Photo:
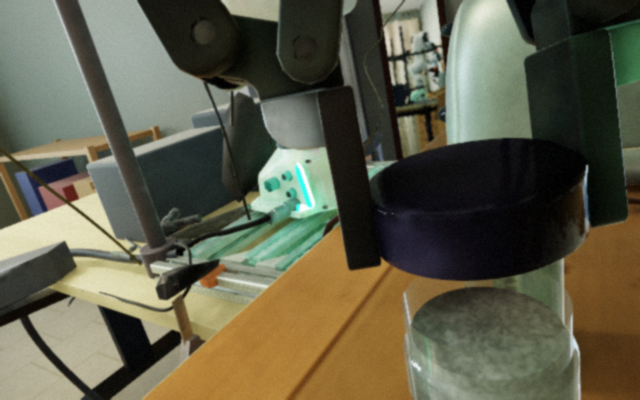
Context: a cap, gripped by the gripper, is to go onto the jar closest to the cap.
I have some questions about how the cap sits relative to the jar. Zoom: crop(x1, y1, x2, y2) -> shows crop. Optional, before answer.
crop(300, 60, 640, 400)
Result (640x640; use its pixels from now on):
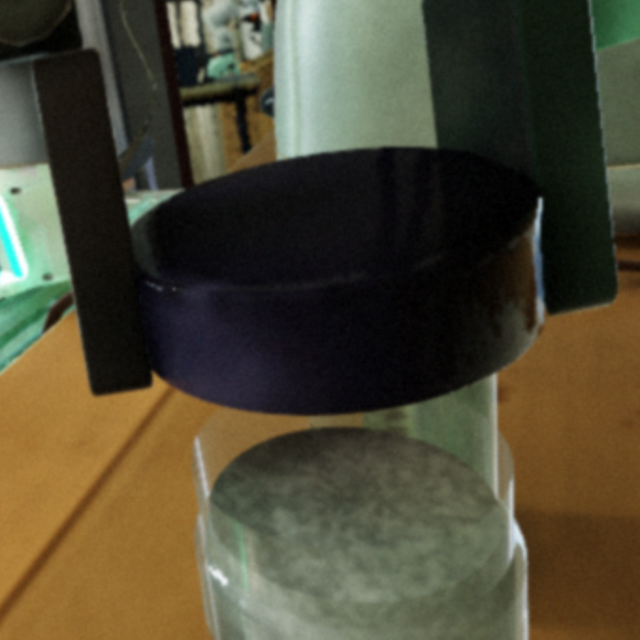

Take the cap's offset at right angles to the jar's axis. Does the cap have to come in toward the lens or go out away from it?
out
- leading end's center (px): (325,310)
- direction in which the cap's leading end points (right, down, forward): [0.25, 0.91, 0.34]
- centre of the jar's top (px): (345,501)

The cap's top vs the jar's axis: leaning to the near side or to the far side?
near side

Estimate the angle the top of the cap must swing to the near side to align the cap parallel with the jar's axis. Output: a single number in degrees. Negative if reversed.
-1.8
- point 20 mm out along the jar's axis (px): (334,371)
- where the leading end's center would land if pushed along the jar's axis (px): (344,522)
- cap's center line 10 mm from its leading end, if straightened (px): (317,231)
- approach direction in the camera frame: [0.20, 0.93, 0.32]
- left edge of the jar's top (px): (208,499)
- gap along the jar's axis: 3.06 cm

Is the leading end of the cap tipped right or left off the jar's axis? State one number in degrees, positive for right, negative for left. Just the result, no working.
2.6

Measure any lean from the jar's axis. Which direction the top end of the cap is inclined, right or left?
It is inclined to the left.
